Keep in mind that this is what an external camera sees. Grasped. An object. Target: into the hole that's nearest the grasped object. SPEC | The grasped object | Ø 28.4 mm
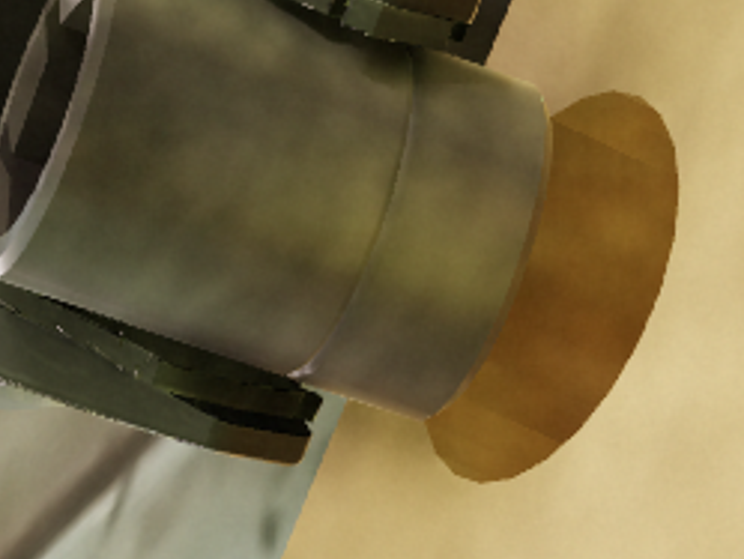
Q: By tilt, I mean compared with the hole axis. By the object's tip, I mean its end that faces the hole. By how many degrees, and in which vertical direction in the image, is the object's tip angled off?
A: 5.3° up
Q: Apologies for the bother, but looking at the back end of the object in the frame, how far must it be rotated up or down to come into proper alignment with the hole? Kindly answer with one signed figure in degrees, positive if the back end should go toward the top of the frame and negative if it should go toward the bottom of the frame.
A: +5.3°
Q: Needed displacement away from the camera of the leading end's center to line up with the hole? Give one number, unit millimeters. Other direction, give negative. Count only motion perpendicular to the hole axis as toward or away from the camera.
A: -0.3
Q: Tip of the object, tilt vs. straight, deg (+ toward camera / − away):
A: 13.6°
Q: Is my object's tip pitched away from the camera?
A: No.
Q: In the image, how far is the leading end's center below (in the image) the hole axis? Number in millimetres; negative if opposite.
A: 0.0
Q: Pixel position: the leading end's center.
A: (483, 256)
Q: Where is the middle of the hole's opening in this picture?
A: (547, 285)
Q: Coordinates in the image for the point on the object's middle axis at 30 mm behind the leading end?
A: (136, 135)
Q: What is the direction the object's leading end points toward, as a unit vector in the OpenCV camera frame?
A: [0.92, 0.32, 0.22]
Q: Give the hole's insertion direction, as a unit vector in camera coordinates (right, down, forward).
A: [0.82, 0.37, 0.44]
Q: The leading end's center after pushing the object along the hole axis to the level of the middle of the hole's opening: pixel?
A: (545, 284)
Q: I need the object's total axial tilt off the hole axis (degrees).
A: 14.5°
